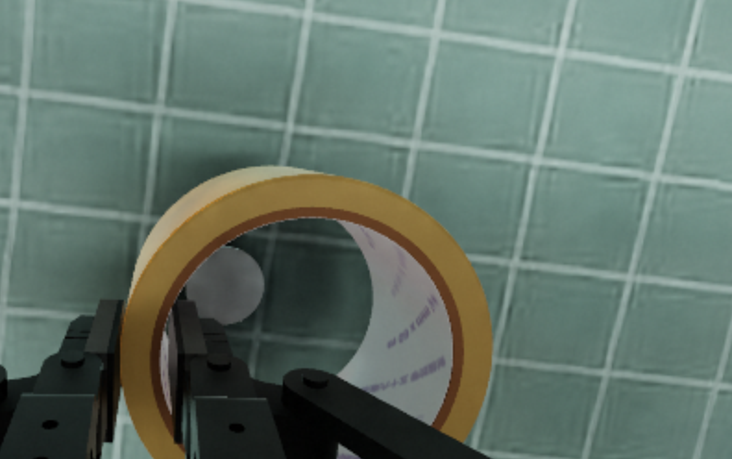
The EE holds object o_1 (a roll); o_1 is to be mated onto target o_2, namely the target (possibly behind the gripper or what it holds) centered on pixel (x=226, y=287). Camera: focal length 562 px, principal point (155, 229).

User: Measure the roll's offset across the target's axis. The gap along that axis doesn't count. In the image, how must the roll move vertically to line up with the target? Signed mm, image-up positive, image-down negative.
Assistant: +4 mm
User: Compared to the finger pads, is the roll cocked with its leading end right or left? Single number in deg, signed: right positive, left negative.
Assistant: 1
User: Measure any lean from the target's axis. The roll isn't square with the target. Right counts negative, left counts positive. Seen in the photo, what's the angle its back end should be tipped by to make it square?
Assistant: -4°
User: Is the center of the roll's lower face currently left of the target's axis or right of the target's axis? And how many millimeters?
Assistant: right, 13 mm
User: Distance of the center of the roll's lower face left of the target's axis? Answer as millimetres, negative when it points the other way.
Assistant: -13
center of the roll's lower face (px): (266, 302)
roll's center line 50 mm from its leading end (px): (301, 356)
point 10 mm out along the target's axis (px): (231, 295)
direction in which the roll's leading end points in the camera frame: [0.01, -0.15, 0.99]
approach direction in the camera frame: [-0.06, -0.15, 0.99]
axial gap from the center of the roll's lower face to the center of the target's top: 7 mm
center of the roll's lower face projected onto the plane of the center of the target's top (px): (261, 297)
